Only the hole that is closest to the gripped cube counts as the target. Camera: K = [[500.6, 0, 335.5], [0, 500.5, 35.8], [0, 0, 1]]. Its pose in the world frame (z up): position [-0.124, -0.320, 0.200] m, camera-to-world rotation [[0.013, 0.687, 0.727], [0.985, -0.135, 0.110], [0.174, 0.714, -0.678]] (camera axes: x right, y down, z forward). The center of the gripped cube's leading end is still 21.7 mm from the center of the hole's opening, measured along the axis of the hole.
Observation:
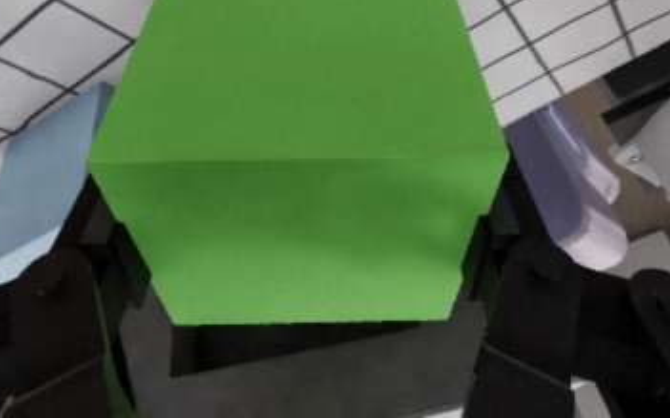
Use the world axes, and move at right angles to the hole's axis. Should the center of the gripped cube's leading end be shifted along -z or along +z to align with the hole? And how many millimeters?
-z, 2 mm
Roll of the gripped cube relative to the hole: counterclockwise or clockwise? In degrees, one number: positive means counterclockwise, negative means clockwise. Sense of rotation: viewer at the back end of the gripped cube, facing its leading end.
-9
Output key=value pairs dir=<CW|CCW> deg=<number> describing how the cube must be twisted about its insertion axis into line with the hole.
dir=CCW deg=9
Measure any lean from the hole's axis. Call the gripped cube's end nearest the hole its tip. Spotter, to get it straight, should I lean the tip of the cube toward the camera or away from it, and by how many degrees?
Away from the camera, 6°
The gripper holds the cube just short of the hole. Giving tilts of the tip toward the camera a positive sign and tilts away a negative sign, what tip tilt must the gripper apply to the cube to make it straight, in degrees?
-6°
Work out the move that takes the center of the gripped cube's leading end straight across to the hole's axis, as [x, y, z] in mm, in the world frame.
[0.0, -10.3, -1.7]
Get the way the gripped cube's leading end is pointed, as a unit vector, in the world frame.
[0.99, -0.03, 0.10]
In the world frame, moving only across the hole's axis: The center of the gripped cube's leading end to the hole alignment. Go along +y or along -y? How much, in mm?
-y, 10 mm
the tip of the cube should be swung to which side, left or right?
right
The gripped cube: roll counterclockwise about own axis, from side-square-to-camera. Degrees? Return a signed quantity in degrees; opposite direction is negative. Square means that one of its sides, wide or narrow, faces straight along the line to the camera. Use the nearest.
-3
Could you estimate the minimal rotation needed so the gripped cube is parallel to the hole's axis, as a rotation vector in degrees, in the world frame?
[0, 6, 2]
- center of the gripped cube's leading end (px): (313, 200)
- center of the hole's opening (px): (285, 230)
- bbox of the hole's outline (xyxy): [169, 124, 421, 378]
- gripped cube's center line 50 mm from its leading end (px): (307, 89)
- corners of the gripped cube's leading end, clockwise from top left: (217, 115), (412, 112), (448, 320), (173, 326)
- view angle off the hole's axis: 23°
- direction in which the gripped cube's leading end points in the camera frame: [0.00, 0.76, 0.65]
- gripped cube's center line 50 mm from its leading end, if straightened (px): (303, 105)
